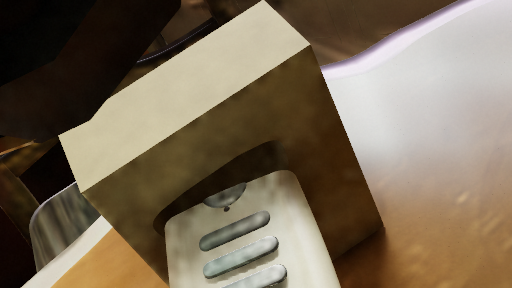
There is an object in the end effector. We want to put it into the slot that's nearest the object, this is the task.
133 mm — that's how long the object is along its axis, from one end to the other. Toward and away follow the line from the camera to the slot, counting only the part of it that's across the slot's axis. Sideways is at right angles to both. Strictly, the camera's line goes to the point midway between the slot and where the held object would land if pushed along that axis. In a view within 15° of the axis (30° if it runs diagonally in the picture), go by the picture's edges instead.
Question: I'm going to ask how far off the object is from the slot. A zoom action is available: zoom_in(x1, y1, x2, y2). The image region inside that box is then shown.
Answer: zoom_in(150, 58, 380, 288)
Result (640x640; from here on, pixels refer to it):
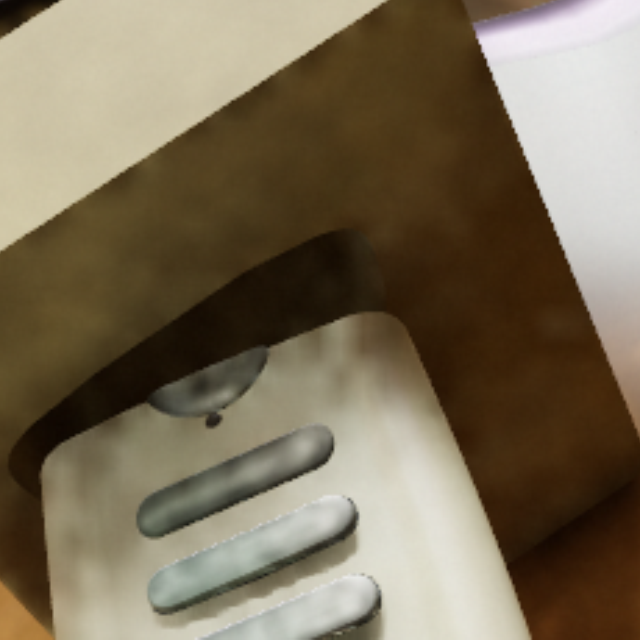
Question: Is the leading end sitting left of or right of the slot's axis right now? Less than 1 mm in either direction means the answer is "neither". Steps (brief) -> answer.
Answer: Leading end at (233, 414), slot at (209, 382)
Gap along the axis ≈ 6.5 mm
Pushed straight in, it lands at (212, 382)
Its miss has a component of 2.4 px right
Scale that way ≈ 7.97 px/mm
Offset = 2.4 / 7.97 = 0.3 mm
Final answer: neither
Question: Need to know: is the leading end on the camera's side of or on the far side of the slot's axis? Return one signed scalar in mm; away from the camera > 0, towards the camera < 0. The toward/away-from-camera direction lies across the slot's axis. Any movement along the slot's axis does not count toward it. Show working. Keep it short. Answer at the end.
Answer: Leading end at (233, 414), slot at (209, 382)
Gap along the axis ≈ 6.5 mm
Pushed straight in, it lands at (212, 382)
Its miss has a component of 1.5 px away from the camera
Scale that way ≈ 5.43 px/mm
Offset = 1.5 / 5.43 = 0.3 mm
Final answer: +0.3
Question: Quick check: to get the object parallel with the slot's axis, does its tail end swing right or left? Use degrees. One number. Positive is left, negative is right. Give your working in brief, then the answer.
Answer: Leading end at (233, 414)
30 mm back along its center line: (285, 611)
If it were straight, that would be at (340, 583)
The difference has a component of 62.2 px left
At about 8.96 px/mm, that's 62.2 / 8.96 = 6.9 mm
Its tail end leans asin(6.9 / 30) = 13° that way, so its leading end points right
Final answer: -13
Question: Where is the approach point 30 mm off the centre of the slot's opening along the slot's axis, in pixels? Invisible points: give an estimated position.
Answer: (312, 544)
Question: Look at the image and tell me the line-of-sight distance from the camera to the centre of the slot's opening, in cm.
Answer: 23.7 cm
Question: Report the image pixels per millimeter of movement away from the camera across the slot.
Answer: 5.4
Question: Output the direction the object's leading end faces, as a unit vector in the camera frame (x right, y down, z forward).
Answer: [-0.22, -0.67, 0.71]
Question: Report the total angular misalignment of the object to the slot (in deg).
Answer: 13
